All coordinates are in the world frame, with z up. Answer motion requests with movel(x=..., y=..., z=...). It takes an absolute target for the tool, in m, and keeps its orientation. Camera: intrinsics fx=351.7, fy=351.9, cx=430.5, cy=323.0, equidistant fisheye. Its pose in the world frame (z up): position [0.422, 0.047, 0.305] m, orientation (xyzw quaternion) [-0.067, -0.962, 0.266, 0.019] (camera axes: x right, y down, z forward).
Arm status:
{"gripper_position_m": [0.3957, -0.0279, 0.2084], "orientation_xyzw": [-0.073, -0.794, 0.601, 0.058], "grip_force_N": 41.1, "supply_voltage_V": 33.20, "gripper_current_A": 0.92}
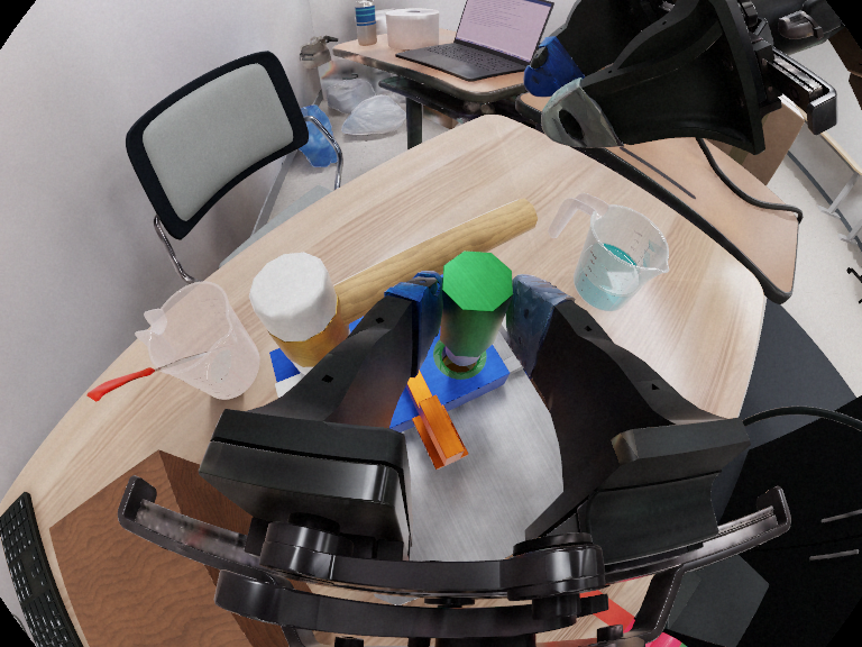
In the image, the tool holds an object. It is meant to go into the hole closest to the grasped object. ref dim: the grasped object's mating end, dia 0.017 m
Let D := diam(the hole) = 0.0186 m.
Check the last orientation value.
[-0.073, -0.794, 0.601, 0.058]
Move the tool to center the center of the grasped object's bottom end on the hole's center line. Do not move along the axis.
movel(x=0.3957, y=-0.0312, z=0.2084)
